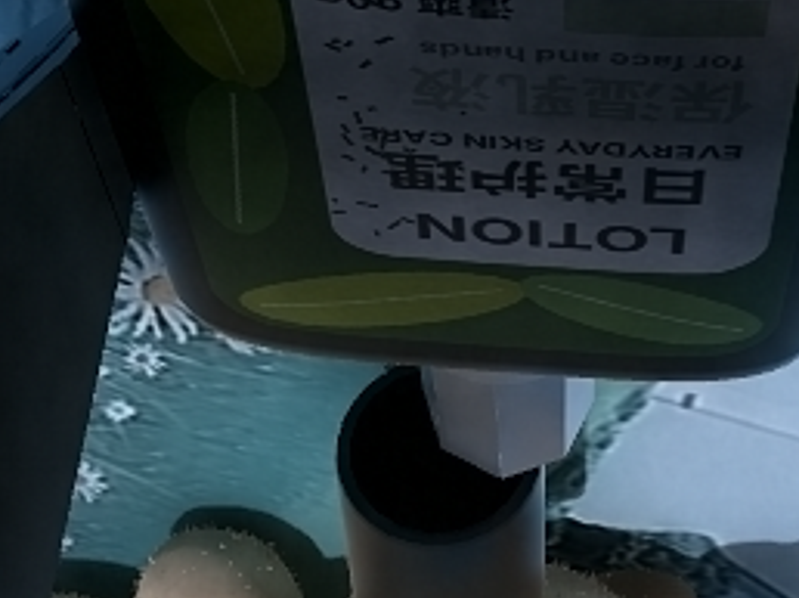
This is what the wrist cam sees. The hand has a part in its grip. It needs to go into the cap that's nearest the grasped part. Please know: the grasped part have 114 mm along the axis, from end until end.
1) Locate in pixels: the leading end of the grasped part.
(508, 393)
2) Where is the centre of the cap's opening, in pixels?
(439, 446)
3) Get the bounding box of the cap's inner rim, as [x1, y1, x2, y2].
[350, 367, 529, 532]
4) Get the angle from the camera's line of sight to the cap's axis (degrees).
31°
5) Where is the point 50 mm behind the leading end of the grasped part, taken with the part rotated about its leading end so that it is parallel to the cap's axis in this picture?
(498, 49)
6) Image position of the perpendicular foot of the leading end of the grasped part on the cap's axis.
(436, 395)
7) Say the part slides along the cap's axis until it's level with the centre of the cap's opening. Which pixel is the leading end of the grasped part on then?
(509, 445)
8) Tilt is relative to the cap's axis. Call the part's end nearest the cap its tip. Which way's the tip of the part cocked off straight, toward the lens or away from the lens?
Away
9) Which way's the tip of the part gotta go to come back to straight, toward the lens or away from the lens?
Toward
